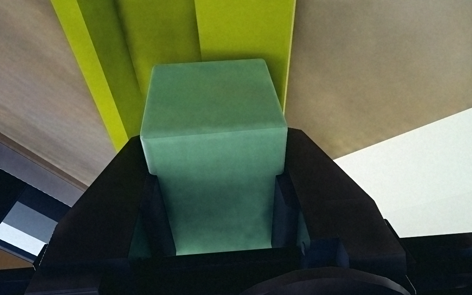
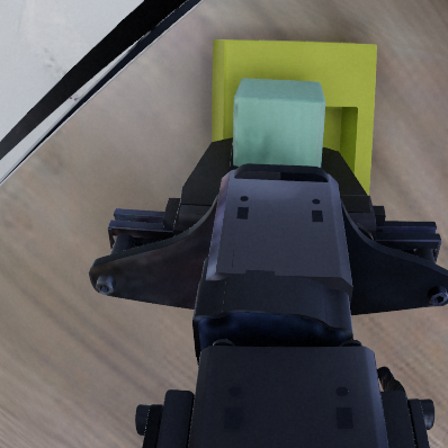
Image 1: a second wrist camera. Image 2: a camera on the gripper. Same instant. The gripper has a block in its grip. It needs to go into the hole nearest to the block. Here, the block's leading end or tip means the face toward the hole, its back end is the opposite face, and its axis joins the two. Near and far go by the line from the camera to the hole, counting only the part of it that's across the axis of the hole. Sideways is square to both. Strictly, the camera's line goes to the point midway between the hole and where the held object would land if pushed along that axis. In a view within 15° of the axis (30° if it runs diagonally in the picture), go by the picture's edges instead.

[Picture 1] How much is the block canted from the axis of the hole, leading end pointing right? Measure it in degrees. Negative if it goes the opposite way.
-11
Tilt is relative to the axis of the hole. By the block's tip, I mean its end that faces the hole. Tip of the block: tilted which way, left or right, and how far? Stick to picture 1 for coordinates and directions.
11° to the left
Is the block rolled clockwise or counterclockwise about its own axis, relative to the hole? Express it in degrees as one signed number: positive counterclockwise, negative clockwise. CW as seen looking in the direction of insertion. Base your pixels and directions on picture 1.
0
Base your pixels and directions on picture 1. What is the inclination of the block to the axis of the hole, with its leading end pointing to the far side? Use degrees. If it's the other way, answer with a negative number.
+13
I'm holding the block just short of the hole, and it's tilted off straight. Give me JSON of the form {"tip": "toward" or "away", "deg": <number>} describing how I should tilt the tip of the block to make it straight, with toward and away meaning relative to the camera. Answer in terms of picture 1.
{"tip": "toward", "deg": 13}
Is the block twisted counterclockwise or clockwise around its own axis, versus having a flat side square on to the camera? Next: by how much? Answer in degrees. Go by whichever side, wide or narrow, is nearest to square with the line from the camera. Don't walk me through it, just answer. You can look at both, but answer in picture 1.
counterclockwise, 1°
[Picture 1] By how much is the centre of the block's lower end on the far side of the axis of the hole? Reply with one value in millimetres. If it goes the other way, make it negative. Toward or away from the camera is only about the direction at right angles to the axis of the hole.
+4.6
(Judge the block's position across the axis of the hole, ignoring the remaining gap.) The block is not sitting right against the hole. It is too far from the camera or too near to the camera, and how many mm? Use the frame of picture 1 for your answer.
Too far from the camera, by 4.6 mm.
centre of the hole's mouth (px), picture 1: (156, 91)
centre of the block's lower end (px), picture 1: (216, 151)
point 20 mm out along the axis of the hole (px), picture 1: (132, 137)
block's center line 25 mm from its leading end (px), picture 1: (220, 215)
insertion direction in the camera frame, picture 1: [0.18, -0.73, 0.66]
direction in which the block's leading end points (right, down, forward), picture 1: [-0.08, -0.65, 0.76]
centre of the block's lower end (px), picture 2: (277, 159)
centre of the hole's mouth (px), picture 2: (317, 184)
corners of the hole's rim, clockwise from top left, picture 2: (282, 106), (358, 106), (349, 253), (278, 260)
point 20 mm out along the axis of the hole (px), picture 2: (335, 198)
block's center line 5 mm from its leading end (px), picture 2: (277, 163)
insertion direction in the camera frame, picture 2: [-0.28, -0.17, 0.95]
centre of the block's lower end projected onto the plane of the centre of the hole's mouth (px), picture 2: (271, 153)
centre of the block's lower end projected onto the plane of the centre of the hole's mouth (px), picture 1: (222, 129)
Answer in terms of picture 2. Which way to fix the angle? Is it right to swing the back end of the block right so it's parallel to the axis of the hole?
yes
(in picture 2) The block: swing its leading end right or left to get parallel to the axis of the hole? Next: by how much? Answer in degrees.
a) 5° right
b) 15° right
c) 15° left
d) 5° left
c
